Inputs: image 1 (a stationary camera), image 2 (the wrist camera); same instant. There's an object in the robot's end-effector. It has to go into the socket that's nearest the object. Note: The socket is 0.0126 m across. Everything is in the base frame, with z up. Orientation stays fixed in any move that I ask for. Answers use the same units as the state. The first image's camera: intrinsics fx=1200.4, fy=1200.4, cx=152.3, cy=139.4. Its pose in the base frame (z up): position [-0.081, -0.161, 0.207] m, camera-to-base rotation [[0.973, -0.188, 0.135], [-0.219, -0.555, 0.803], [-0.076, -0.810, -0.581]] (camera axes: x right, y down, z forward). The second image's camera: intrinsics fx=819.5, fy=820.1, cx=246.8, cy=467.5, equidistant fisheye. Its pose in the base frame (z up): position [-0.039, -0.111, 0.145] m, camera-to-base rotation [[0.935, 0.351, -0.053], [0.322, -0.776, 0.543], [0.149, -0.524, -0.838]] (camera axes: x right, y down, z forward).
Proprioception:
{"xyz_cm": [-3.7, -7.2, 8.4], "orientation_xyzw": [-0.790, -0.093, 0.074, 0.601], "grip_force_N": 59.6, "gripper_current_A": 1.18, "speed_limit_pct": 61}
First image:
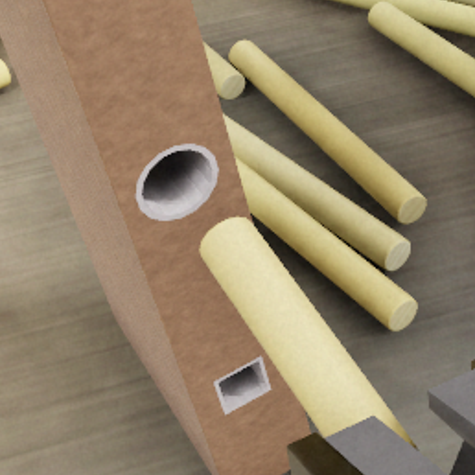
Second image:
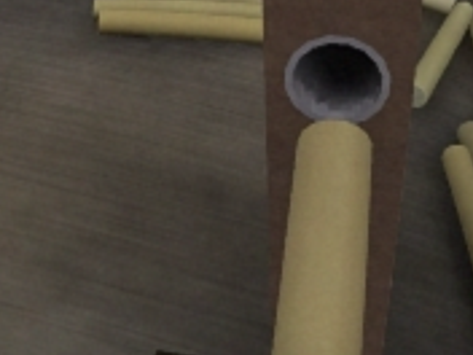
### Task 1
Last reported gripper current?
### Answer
1.18 A
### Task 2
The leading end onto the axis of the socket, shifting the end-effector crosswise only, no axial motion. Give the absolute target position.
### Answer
[-3.7, -7.2, 8.4]
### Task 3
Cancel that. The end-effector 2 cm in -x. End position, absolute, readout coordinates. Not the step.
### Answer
[-5.7, -7.2, 8.4]
